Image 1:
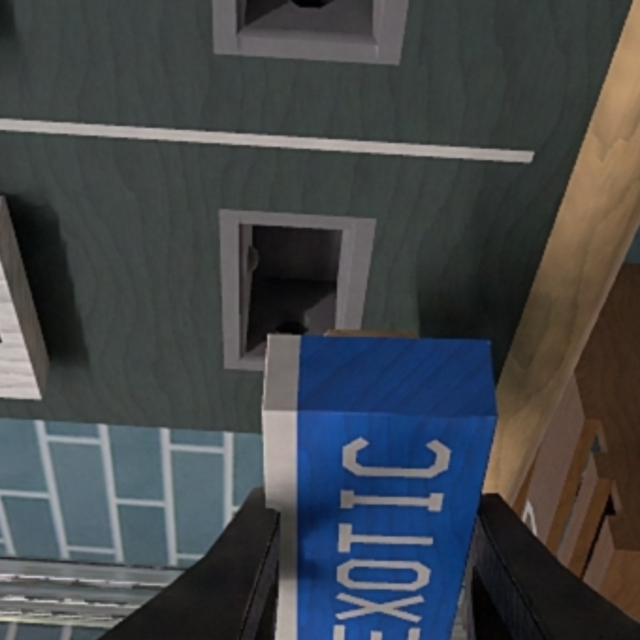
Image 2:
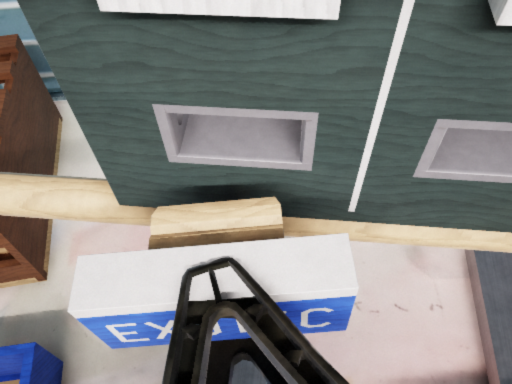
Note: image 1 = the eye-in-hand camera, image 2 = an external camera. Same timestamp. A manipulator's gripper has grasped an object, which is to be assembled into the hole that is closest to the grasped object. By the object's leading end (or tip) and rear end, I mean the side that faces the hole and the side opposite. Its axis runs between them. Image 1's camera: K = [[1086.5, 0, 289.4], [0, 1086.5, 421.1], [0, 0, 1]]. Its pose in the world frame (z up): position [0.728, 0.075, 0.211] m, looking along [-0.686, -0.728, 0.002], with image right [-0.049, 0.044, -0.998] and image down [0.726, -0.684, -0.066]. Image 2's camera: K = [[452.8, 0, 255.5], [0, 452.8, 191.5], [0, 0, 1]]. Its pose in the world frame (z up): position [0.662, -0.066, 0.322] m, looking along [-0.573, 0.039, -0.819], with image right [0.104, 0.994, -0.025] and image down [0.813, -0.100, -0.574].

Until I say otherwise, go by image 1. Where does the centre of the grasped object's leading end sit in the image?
(366, 399)

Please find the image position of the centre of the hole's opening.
(292, 300)

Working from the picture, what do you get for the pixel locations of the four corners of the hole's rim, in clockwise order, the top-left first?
(240, 225), (352, 231), (336, 364), (241, 358)

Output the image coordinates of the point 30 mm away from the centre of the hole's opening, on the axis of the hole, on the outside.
(284, 430)

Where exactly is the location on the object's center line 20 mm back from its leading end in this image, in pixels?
(366, 482)

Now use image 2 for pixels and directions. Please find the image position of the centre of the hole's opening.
(237, 139)

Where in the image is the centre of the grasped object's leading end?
(219, 213)

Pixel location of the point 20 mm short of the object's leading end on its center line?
(220, 270)

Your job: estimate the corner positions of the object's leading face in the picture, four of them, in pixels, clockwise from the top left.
(155, 205), (276, 194), (278, 221), (167, 231)

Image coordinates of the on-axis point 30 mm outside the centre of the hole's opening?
(224, 218)

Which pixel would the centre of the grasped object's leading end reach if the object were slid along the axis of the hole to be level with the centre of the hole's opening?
(227, 167)

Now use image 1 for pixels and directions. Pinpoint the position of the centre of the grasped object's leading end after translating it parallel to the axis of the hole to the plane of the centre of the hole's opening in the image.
(367, 318)

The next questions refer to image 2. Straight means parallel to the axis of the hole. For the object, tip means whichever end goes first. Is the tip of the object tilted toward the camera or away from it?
away

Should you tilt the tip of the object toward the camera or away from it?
toward

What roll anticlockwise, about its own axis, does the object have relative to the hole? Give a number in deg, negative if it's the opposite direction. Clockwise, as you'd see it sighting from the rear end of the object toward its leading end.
2.5

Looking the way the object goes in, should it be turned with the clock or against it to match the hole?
With it

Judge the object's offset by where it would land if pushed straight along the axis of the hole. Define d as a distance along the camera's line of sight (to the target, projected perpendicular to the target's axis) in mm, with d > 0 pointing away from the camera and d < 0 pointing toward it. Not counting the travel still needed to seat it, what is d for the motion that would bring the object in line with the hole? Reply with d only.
-15.8

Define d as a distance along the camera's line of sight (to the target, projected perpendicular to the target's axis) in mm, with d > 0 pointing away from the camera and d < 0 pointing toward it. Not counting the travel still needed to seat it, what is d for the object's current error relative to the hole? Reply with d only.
15.8

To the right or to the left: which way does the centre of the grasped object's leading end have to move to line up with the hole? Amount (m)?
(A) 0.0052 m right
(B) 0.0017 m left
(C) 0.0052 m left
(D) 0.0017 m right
D

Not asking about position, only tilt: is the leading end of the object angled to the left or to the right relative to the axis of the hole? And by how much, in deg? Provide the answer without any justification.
8.9° left

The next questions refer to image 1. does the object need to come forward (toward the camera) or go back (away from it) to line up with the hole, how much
forward, 5.0 mm

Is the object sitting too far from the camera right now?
Yes
